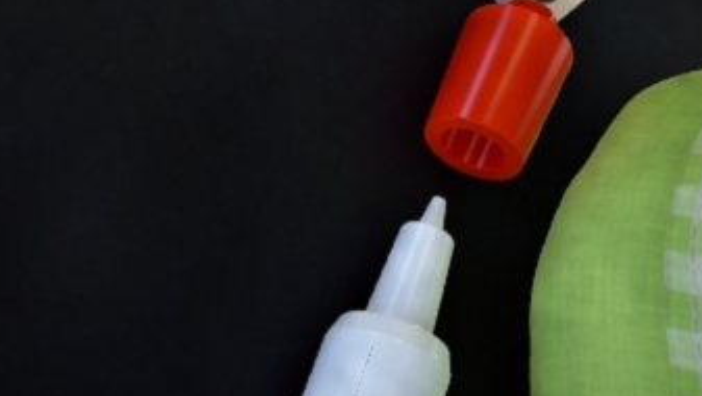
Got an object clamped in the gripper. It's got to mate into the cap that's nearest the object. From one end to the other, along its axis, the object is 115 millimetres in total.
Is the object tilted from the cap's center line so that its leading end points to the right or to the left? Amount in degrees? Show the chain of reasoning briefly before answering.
Leading end at [439, 199]
20 mm back along its center line: [399, 322]
If it were straight, that would be at [387, 317]
The difference has a component of 12.0 px to the right
At about 7.22 px/mm, that's 12.0 / 7.22 = 1.7 mm
Its back end leans asin(1.7 / 20) = 5° that way, so its leading end points to the left
Answer: left, 5 deg

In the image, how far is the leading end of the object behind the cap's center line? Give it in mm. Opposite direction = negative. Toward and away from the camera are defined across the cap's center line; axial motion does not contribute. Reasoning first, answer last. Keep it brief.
Leading end at [439, 199], cap at [472, 150]
Gap along the axis ≈ 9.0 mm
Pushed straight in, it lands at [460, 150]
Its miss has a component of 5.4 px away from the viewer
Scale that way ≈ 3.23 px/mm
Offset = 5.4 / 3.23 = 1.7 mm
Answer: 1.7
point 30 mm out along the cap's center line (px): [397, 325]
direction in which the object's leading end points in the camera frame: [0.29, -0.80, 0.52]
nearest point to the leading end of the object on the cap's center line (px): [451, 198]
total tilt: 5 deg
